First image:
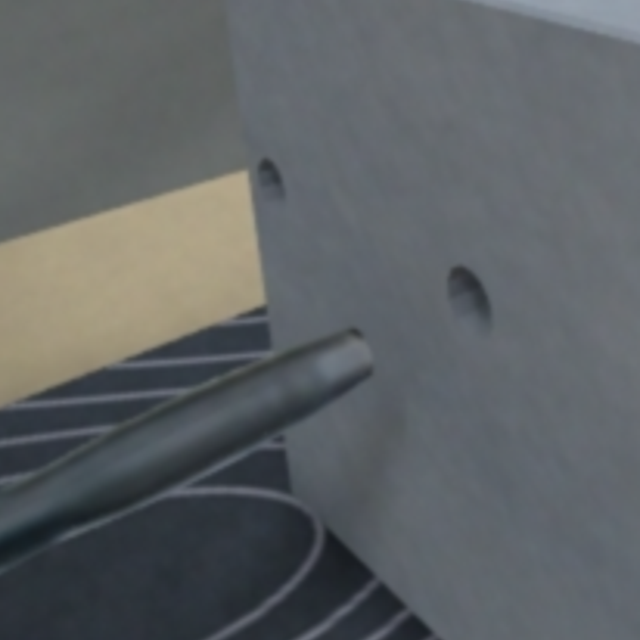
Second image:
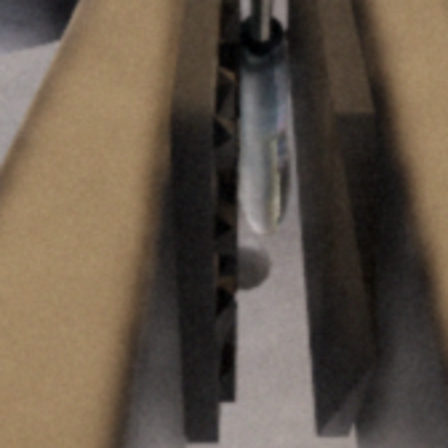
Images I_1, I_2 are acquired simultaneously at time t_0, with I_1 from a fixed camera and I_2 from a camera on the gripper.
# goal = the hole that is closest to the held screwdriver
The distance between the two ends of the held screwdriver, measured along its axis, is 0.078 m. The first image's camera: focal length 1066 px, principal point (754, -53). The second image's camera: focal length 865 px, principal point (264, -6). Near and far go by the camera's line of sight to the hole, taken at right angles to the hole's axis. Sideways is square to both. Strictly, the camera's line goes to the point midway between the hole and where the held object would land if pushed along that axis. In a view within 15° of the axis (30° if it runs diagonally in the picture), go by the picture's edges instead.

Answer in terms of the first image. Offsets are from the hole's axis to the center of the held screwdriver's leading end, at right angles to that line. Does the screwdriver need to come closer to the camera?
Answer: Yes.

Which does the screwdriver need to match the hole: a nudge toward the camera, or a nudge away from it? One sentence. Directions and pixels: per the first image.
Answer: It needs a nudge toward the camera.

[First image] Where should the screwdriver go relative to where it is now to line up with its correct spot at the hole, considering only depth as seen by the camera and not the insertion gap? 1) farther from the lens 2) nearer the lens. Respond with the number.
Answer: 2
